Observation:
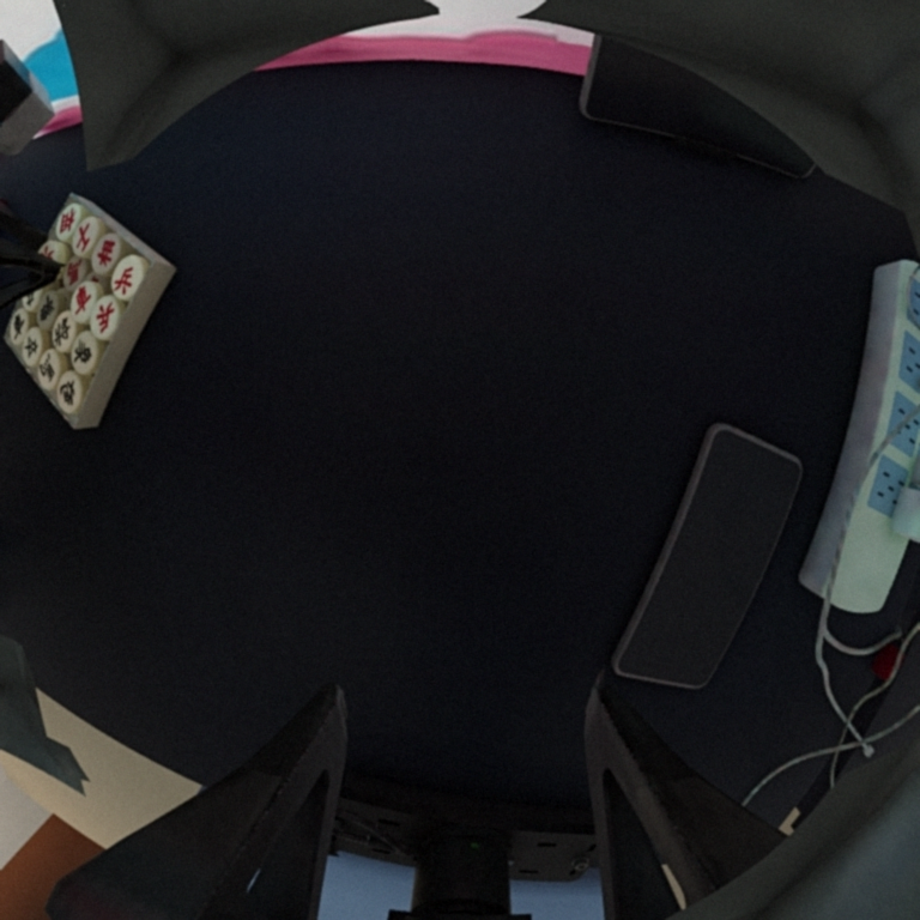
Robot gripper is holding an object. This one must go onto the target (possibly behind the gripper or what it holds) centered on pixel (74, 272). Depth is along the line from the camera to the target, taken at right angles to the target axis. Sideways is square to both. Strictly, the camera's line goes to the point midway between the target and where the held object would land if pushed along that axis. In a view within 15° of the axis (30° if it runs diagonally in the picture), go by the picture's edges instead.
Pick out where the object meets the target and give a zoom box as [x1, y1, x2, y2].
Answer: [10, 200, 130, 320]
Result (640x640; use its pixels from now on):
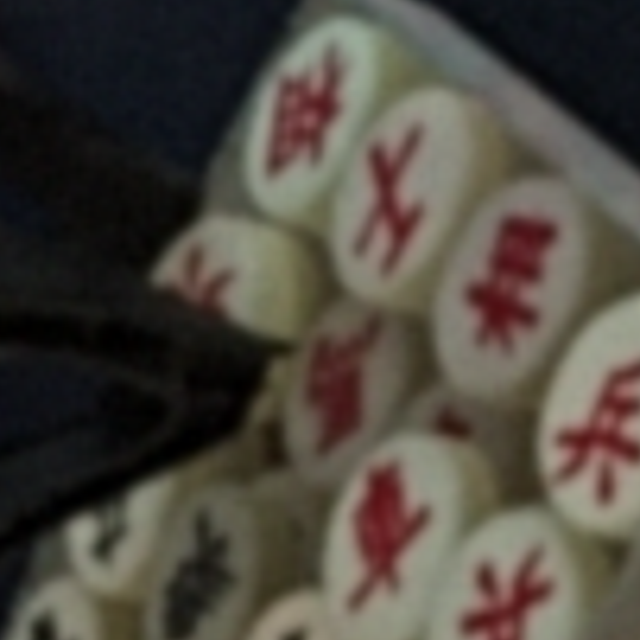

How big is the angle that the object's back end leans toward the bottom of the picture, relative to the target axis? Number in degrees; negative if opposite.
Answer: 0

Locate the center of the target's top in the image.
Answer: (340, 385)

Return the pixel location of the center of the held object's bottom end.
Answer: (237, 338)

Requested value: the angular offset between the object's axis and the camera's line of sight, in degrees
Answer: 54°

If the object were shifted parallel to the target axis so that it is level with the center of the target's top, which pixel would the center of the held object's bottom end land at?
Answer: (352, 369)

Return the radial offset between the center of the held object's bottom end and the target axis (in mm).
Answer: 3 mm
